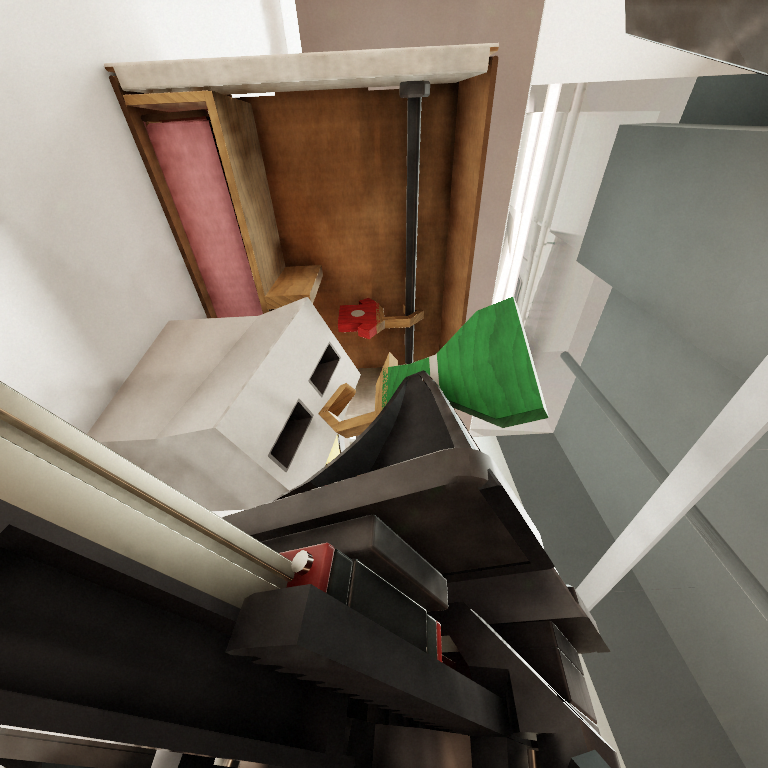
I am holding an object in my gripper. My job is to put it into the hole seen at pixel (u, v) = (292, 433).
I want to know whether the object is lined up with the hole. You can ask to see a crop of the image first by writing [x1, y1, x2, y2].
[180, 210, 540, 570]
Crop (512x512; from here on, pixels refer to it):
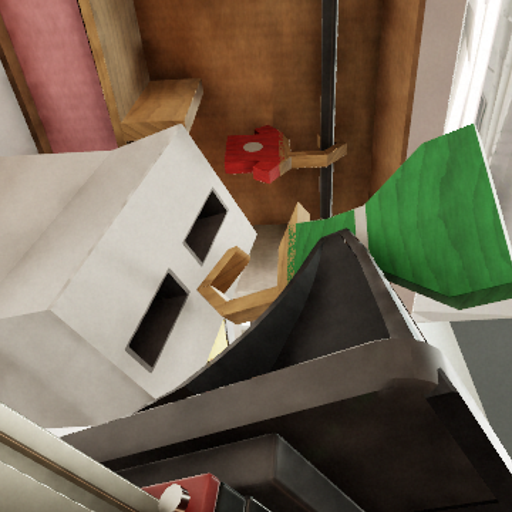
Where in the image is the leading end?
(203, 294)
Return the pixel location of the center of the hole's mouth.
(160, 317)
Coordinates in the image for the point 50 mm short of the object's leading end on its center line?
(352, 246)
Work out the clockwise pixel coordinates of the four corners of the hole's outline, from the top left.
(168, 271), (187, 294), (152, 368), (128, 346)
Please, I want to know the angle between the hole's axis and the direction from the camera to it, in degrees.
46°
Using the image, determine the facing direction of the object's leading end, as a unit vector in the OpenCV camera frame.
[-0.84, 0.29, 0.47]
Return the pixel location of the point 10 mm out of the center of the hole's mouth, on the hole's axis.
(188, 313)
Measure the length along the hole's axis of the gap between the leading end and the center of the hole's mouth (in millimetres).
3 mm
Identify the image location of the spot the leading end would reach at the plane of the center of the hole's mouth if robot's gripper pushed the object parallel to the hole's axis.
(195, 295)
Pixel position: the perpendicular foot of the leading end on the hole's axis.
(169, 316)
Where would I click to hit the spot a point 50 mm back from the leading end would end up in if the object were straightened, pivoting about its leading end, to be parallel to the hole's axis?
(358, 267)
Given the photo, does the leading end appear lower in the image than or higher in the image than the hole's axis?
Higher
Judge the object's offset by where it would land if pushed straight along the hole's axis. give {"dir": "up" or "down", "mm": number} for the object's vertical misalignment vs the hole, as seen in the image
{"dir": "up", "mm": 5}
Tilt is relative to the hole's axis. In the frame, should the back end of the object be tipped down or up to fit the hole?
down
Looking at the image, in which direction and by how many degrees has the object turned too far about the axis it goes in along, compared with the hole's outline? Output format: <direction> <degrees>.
counterclockwise 15
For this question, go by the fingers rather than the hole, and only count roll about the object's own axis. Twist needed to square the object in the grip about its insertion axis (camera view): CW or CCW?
CW
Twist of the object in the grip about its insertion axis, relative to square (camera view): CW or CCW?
CCW
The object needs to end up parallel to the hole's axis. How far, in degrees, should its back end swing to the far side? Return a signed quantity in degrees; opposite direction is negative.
1
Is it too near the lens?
No
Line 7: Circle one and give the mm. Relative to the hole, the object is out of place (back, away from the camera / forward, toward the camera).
Back, away from the camera, 16 mm
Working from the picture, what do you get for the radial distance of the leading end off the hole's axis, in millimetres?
17 mm
